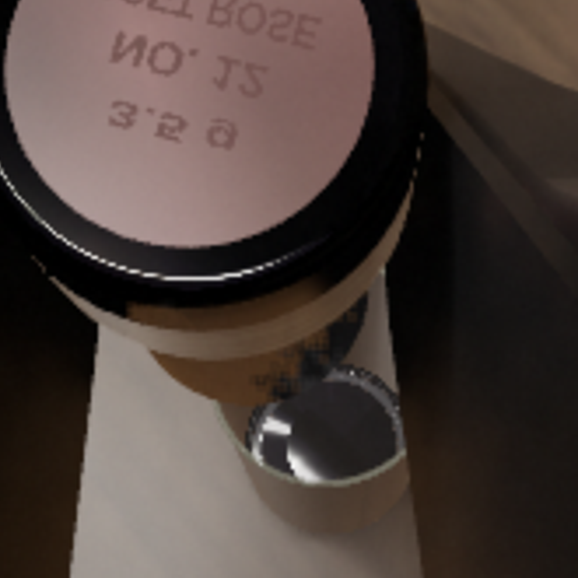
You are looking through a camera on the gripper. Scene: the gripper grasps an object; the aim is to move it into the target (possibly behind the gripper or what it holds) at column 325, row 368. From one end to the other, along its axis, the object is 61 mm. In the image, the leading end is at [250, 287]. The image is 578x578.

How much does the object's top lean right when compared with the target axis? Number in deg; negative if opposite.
0
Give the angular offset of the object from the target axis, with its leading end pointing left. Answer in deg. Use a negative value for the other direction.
0
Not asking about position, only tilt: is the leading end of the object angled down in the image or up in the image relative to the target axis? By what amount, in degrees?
up, 3°
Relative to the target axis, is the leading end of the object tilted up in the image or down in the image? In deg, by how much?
up, 3°
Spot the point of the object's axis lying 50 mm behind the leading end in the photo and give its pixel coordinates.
[205, 124]
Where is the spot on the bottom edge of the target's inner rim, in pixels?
[325, 480]
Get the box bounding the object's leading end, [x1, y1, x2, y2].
[131, 171, 368, 406]
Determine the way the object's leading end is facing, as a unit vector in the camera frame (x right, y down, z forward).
[0.01, 0.21, 0.98]
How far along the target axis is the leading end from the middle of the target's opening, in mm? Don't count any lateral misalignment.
Unclear when looking along the axis: about 18 to 36 mm. A side view would settle it.
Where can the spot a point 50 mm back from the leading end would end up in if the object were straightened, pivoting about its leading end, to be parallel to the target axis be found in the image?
[199, 72]
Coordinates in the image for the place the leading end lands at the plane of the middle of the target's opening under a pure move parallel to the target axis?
[266, 354]
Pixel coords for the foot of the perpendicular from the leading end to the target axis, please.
[321, 303]
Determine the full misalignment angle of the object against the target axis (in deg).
3°
